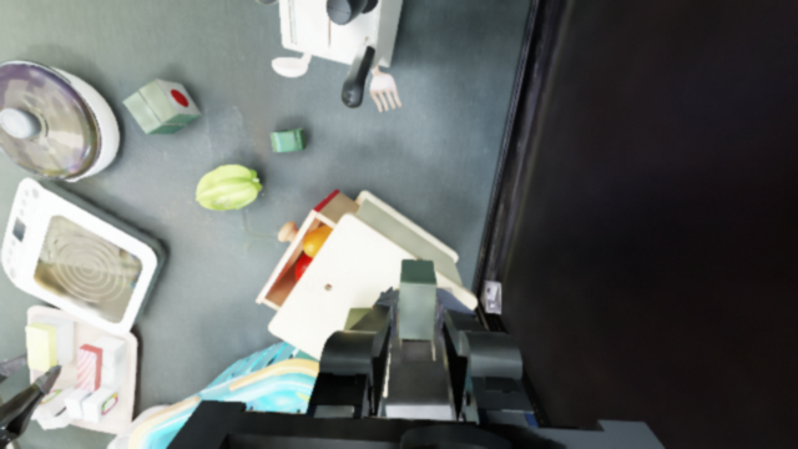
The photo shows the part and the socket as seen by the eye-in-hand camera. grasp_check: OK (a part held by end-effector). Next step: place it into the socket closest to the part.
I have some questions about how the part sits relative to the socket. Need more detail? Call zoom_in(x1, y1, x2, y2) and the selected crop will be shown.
zoom_in(330, 250, 500, 420)
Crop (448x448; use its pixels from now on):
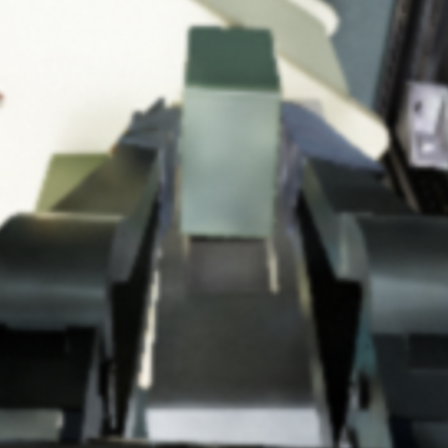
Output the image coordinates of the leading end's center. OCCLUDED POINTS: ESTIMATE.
(224, 192)
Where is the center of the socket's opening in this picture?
(228, 237)
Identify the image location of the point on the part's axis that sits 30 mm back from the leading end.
(229, 81)
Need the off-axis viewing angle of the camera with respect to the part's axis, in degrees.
57 degrees
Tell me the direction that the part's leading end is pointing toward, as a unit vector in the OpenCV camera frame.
[-0.02, 0.97, 0.25]
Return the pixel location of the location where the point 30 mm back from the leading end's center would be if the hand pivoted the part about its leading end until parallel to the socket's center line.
(222, 85)
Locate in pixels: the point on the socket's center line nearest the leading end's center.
(227, 175)
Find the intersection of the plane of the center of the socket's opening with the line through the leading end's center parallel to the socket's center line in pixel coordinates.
(226, 255)
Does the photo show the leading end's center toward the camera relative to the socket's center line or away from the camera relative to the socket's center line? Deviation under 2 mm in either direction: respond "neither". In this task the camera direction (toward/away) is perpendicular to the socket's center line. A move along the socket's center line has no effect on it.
toward
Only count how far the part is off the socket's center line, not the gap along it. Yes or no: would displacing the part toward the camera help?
No
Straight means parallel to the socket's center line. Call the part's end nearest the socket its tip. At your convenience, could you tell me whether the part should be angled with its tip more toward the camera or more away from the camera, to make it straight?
Away
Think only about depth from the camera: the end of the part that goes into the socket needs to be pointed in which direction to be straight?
Away from the camera
